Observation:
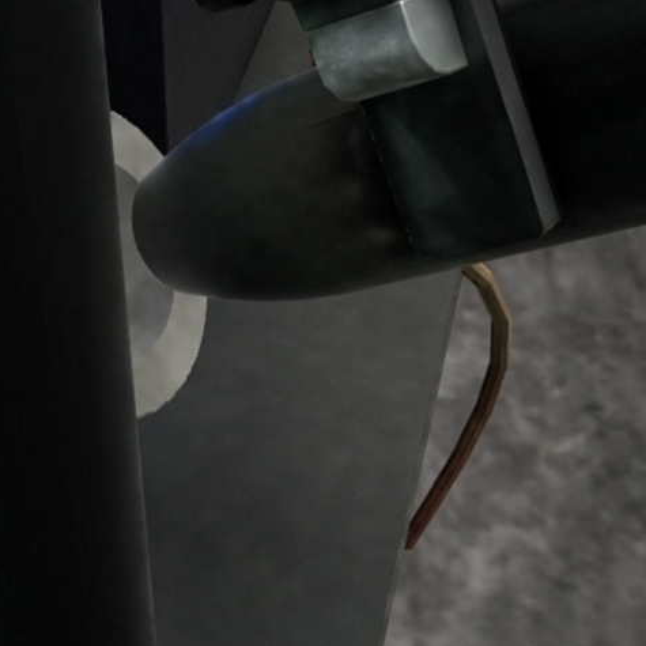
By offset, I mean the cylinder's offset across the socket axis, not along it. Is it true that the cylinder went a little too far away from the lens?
Yes
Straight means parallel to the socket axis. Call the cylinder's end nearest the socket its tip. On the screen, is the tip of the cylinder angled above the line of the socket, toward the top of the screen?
No
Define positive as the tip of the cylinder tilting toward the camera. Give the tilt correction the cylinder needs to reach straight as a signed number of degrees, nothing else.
6
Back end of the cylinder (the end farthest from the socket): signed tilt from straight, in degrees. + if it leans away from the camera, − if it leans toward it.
-6°
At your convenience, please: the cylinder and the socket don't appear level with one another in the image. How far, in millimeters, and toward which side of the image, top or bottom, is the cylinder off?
Toward the top, 2.1 mm
